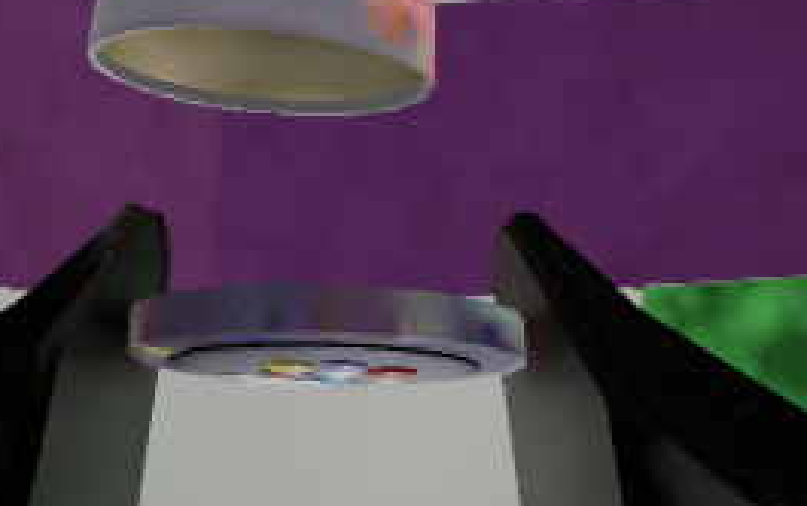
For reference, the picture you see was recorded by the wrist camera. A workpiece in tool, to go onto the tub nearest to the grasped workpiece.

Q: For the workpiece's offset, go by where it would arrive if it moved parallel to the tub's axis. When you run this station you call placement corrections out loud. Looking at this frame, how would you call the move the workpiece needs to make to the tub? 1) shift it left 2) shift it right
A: 1
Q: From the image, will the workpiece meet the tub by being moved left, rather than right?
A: Yes
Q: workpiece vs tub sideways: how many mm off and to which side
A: 10.6 mm, right
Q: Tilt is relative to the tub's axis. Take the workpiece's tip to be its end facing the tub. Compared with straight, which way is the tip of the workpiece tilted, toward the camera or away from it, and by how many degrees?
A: Away from the camera, 8.0°
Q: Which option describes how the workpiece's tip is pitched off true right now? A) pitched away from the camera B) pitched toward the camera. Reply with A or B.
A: A
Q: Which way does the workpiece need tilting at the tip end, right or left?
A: Right
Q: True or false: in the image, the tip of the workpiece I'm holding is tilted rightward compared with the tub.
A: False
